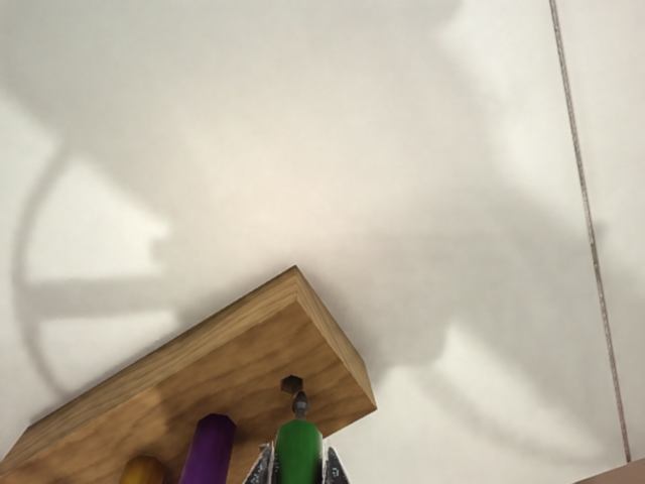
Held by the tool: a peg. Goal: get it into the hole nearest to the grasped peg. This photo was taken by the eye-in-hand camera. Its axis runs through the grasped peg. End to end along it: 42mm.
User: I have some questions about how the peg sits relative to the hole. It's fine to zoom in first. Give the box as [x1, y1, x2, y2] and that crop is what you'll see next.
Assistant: [220, 334, 370, 484]
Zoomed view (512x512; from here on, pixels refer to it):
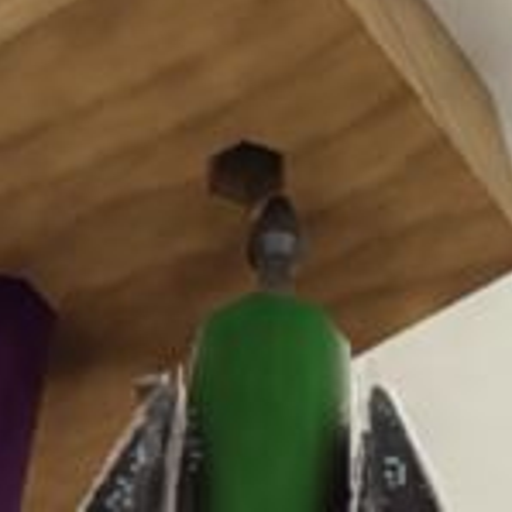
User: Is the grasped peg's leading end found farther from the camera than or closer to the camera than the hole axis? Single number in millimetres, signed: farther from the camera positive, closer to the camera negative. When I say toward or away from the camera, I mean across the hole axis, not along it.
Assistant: +1.7
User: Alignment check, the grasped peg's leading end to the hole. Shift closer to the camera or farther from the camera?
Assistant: closer
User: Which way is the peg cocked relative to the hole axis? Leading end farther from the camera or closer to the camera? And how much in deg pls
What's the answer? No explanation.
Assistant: 1° closer
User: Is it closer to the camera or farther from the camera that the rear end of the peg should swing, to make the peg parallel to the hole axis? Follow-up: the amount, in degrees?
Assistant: 1° closer
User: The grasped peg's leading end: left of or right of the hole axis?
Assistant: right
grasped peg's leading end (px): (279, 201)
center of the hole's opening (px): (246, 175)
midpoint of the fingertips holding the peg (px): (263, 480)
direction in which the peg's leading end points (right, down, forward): [0.00, -0.36, 0.93]
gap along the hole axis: 1.2 mm
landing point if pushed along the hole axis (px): (279, 191)
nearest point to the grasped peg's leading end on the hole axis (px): (246, 185)
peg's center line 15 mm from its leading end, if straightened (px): (285, 338)
